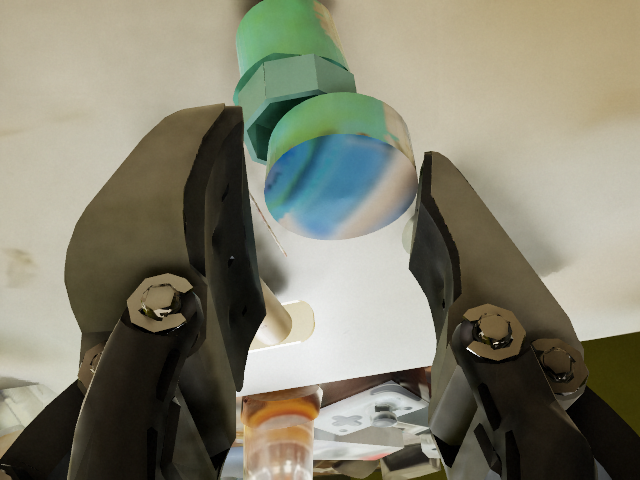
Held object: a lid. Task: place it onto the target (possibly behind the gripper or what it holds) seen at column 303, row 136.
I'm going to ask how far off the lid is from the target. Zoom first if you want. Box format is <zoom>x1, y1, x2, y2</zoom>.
<zoom>130, 0, 480, 350</zoom>
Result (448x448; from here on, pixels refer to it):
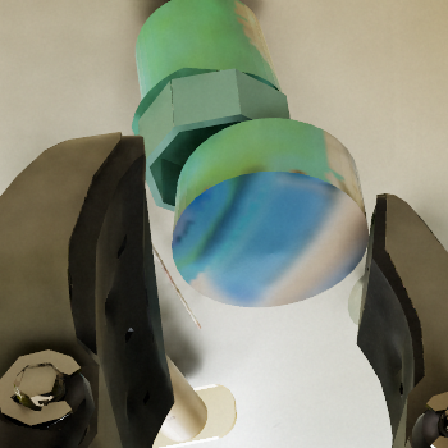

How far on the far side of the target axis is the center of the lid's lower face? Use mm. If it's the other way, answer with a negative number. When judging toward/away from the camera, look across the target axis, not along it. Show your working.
Leading end at (266, 193), target at (222, 174)
Gap along the axis ≈ 4.6 mm
Pushed straight on, it lands at (263, 173)
Its miss has a component of 4.0 px away from the camera
Scale that way ≈ 3.75 px/mm
Offset = 4.0 / 3.75 = 1.1 mm
Answer: 1.1

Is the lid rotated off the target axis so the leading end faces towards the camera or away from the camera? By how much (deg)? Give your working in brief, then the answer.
If it were straight, the lid would be seen about 52° from end-on
It's seen about 42° from end-on
Its back end leans 52 - 42 = 10° towards the camera, so its leading end points away from the camera
Answer: away, 10°

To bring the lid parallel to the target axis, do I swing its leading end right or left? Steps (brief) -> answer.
Leading end at (266, 193)
10 mm back along its center line: (265, 235)
If it were straight, that would be at (273, 241)
The difference has a component of 7.5 px left
At about 6.12 px/mm, that's 7.5 / 6.12 = 1.2 mm
Its back end leans asin(1.2 / 10) = 7° that way, so its leading end points right
Answer: left

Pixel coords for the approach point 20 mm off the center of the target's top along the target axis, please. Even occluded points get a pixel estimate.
(232, 271)

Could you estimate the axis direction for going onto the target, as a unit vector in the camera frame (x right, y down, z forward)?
[-0.10, -0.86, 0.50]

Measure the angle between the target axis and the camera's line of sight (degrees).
50°

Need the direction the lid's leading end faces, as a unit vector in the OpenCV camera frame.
[0.04, -0.76, 0.64]

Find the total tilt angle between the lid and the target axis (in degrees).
13°
